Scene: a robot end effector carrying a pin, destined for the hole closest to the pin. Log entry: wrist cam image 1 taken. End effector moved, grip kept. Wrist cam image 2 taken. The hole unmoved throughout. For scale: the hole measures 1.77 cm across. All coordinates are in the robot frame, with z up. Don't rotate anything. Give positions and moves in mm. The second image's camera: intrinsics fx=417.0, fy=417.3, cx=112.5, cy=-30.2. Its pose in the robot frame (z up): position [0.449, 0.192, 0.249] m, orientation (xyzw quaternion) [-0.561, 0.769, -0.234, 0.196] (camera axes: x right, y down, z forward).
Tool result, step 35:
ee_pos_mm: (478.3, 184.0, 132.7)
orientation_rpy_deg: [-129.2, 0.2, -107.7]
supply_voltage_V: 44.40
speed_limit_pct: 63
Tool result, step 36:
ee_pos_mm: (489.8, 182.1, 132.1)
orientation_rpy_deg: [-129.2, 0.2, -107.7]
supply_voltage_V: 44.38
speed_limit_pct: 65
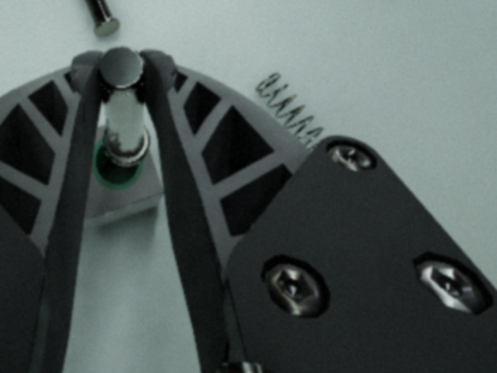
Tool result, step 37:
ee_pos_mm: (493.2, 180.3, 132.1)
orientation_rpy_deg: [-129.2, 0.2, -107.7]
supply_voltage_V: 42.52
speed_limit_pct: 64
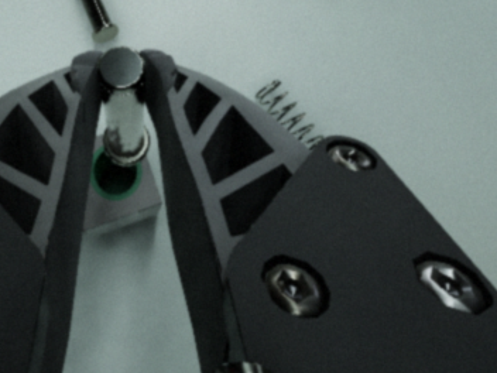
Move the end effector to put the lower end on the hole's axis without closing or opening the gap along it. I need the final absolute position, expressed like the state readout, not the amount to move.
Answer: (491.2, 186.2, 132.1)
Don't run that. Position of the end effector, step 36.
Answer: (489.8, 182.1, 132.1)
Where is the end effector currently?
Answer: (493.2, 180.3, 132.1)
